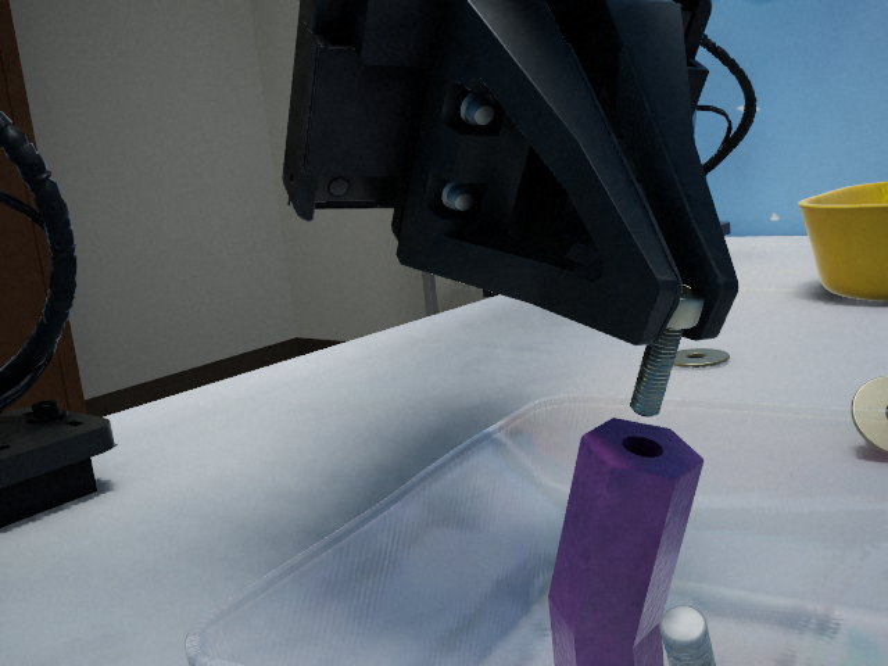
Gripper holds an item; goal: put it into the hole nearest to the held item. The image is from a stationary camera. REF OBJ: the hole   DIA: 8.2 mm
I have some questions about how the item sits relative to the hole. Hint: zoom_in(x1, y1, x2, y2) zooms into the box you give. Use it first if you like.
zoom_in(490, 260, 730, 500)
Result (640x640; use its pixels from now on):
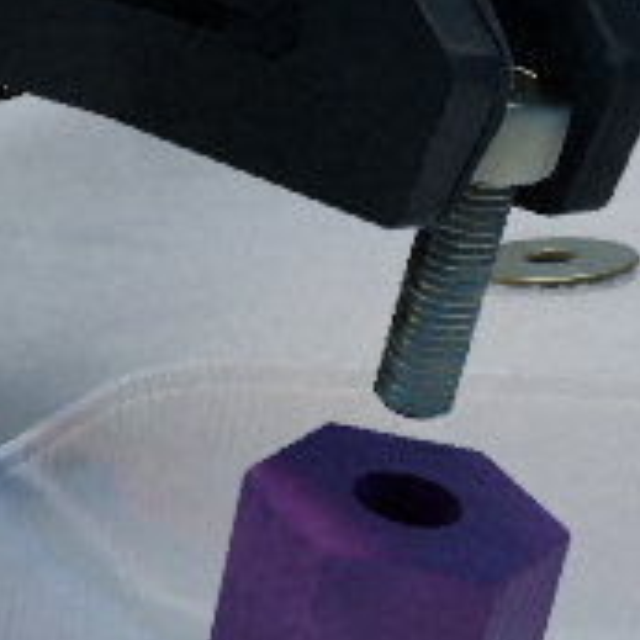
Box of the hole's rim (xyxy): [352, 471, 462, 528]
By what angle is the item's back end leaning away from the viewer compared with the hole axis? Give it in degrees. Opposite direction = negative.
-4
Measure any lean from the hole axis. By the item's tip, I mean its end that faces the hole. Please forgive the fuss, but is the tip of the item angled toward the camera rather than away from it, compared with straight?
No
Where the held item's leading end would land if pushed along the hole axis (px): (391, 486)
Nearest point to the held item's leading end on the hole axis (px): (427, 415)
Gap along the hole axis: 7.1 mm
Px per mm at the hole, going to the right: 13.8
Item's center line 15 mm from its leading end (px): (460, 227)
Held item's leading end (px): (410, 402)
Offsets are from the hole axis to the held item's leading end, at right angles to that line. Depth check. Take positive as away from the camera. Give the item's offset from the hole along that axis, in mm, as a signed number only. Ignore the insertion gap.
+1.4
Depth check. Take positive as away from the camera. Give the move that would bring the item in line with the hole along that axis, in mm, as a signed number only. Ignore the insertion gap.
-1.4
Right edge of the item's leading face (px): (451, 413)
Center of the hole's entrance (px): (407, 499)
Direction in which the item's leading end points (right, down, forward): [-0.14, 0.88, 0.46]
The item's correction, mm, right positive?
1.4 mm
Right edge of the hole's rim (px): (462, 513)
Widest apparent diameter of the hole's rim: 114 px
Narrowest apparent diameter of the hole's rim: 51 px
